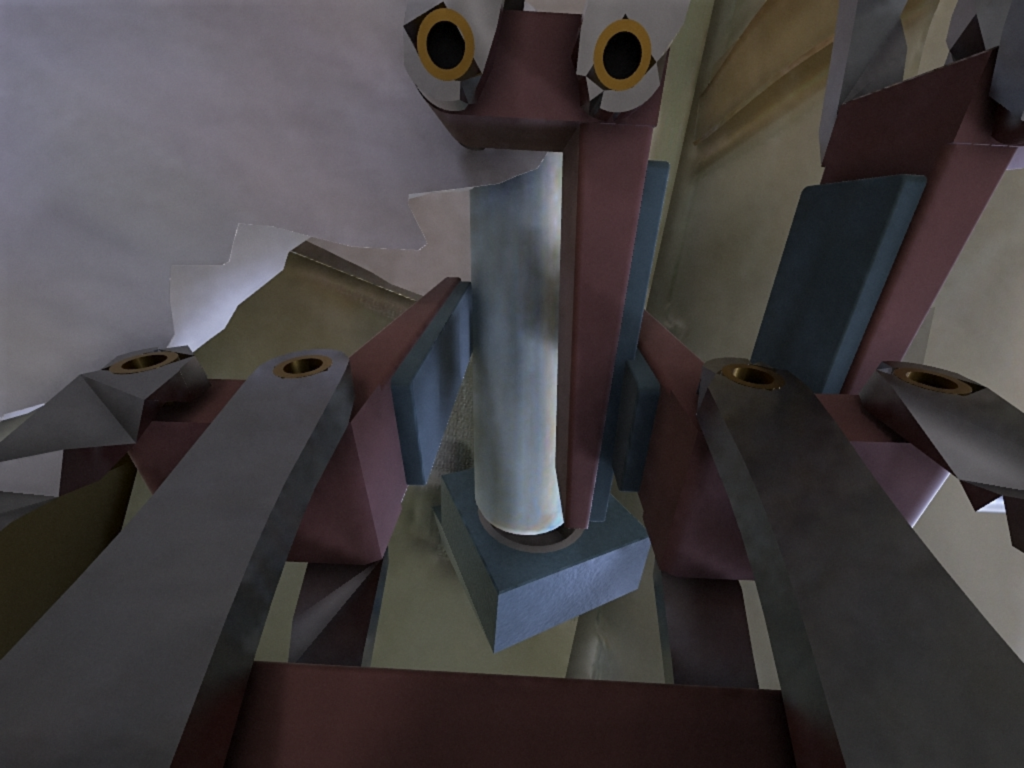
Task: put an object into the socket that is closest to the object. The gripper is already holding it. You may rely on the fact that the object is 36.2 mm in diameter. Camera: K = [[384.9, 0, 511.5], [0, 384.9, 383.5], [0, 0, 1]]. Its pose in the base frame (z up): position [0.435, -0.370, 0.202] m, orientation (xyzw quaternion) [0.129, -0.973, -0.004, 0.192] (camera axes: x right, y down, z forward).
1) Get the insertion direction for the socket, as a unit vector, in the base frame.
[-0.32, 0.88, -0.35]
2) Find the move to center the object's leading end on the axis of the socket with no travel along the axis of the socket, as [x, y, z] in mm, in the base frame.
[-5.8, -4.9, -7.0]
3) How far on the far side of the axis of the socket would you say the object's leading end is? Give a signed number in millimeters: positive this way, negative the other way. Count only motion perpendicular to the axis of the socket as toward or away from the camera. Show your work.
Leading end at (525, 500), socket at (532, 509)
Gap along the axis ≈ 12.4 mm
Pushed straight in, it lands at (523, 526)
Its miss has a component of 18.5 px nearer to the camera
Scale that way ≈ 1.87 px/mm
Offset = 18.5 / 1.87 = 9.9 mm
So: -9.9
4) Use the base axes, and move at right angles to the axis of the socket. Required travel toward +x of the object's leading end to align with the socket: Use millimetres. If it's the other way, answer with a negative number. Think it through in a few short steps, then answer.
Move to the right ≈ 2.6 mm, along [-0.88, -0.14, 0.45]
Move further from the camera ≈ 9.9 mm, along [-0.35, -0.45, -0.82]
x: 2.6 × -0.88 + 9.9 × -0.35 = -5.8 mm
So: -5.8
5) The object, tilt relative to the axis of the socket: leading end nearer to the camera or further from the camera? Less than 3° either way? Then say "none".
none
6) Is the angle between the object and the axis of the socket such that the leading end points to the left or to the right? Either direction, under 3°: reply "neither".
Right
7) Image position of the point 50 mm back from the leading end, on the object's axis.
(527, 370)
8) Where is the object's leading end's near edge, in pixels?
(521, 536)
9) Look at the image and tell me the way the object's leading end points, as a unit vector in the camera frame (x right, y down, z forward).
[0.01, 0.92, 0.39]
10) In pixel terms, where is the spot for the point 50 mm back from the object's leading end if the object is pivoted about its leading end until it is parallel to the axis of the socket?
(539, 372)
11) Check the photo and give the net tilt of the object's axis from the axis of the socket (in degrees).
5°
